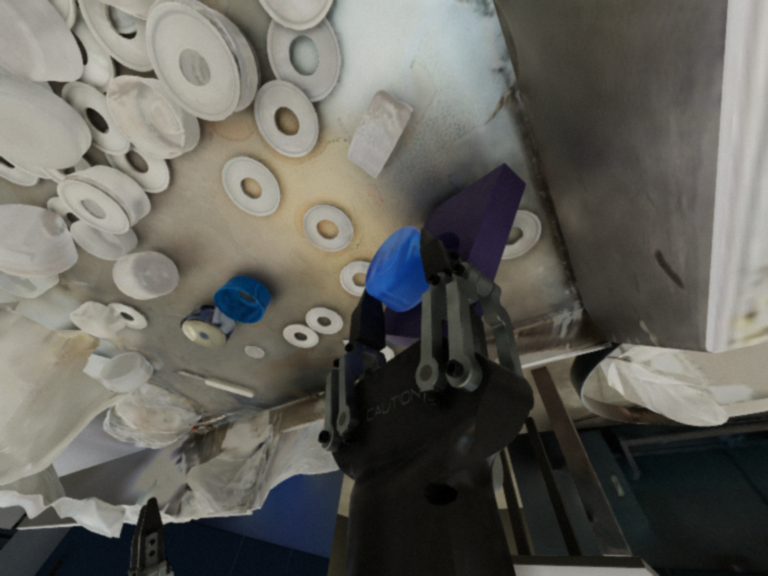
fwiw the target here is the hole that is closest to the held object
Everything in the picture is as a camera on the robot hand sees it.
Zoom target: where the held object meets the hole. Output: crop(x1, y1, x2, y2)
crop(360, 190, 520, 350)
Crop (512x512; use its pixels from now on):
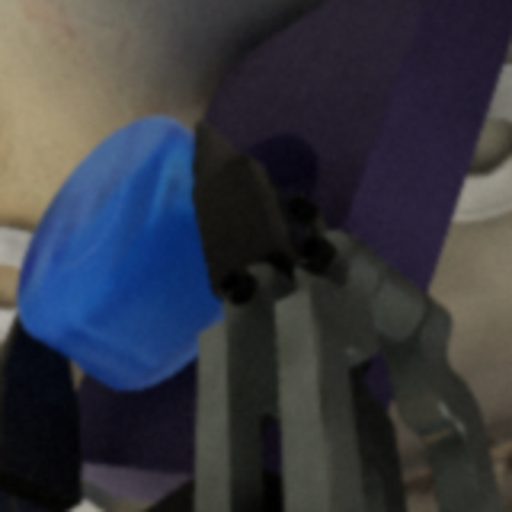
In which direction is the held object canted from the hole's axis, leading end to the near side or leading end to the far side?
far side
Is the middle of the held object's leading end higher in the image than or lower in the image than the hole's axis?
lower
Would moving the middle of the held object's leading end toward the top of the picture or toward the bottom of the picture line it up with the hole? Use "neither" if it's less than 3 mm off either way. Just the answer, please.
up
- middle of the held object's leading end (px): (171, 275)
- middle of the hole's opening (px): (218, 244)
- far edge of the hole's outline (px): (178, 221)
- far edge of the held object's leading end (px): (126, 241)
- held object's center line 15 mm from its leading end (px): (122, 242)
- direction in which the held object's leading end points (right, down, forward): [0.77, 0.47, 0.44]
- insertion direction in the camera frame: [0.81, 0.50, 0.31]
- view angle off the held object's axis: 60°
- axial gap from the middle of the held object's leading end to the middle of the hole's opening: 5.5 mm
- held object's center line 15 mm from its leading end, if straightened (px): (119, 241)
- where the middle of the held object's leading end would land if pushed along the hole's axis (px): (189, 287)
